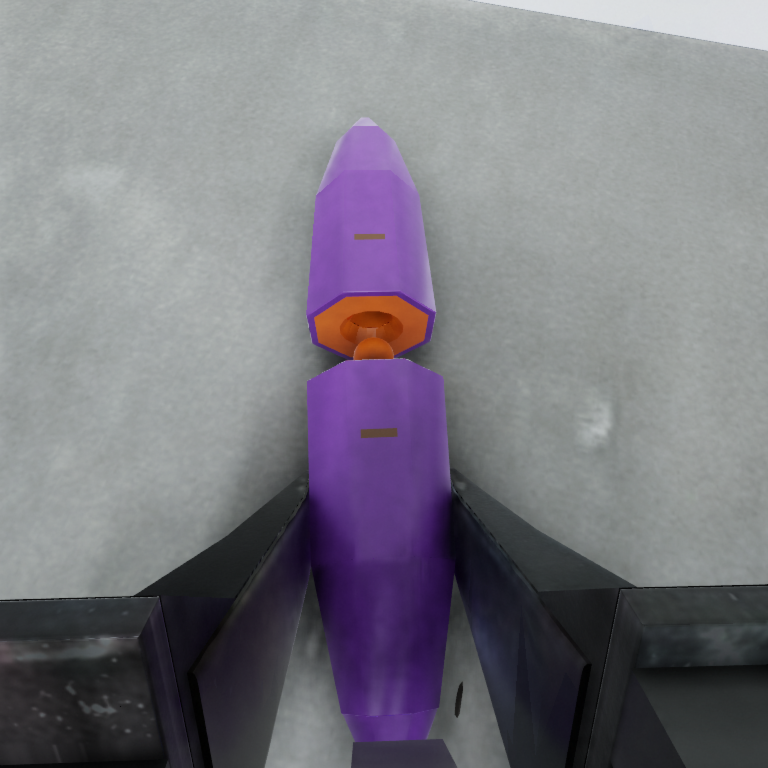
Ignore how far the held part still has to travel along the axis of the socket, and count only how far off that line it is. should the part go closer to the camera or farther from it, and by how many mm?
closer to the camera, 1.9 mm
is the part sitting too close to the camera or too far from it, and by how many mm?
too far from the camera, 1.9 mm
